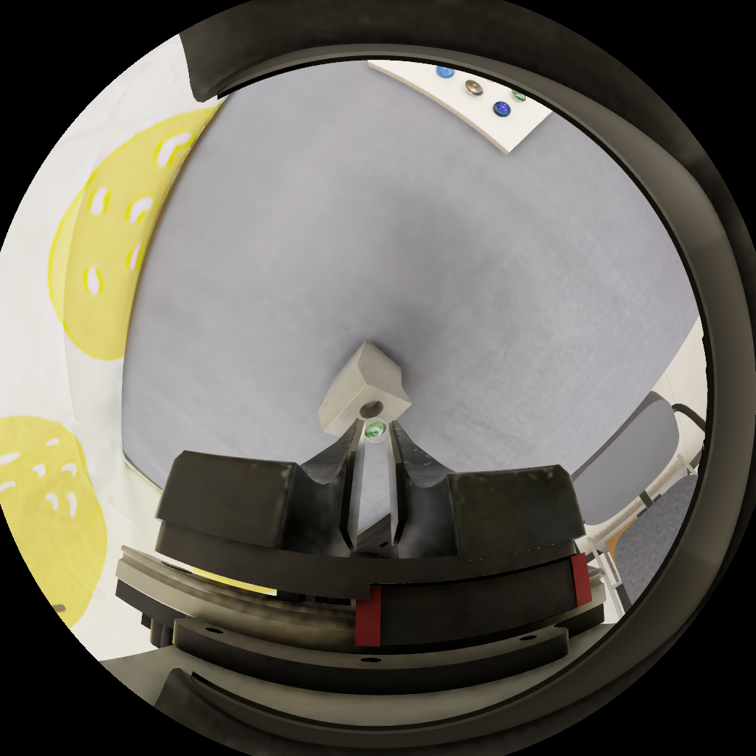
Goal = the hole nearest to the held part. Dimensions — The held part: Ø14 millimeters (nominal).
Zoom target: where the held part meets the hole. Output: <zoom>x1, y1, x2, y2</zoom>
<zoom>330, 370, 430, 470</zoom>
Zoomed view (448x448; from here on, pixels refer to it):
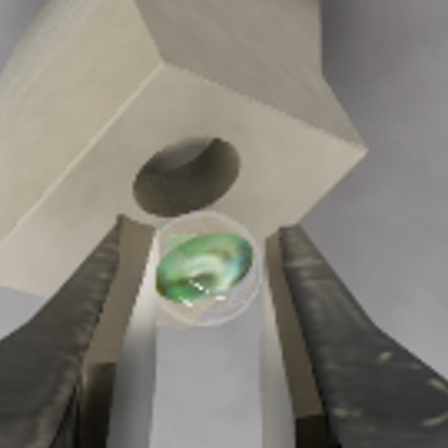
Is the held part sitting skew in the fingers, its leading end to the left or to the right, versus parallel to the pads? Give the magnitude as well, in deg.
20° left
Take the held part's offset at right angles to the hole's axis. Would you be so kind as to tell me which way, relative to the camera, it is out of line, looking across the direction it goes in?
Toward the camera
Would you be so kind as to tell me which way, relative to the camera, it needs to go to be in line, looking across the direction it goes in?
Away from the camera
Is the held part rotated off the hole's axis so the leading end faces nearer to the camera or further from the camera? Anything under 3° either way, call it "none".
none
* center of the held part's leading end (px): (186, 227)
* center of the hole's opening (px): (187, 178)
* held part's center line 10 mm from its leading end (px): (212, 287)
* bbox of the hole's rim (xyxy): [132, 136, 240, 217]
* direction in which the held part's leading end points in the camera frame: [-0.32, -0.62, 0.72]
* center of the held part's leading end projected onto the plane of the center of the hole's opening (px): (164, 179)
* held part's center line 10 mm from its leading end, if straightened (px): (213, 287)
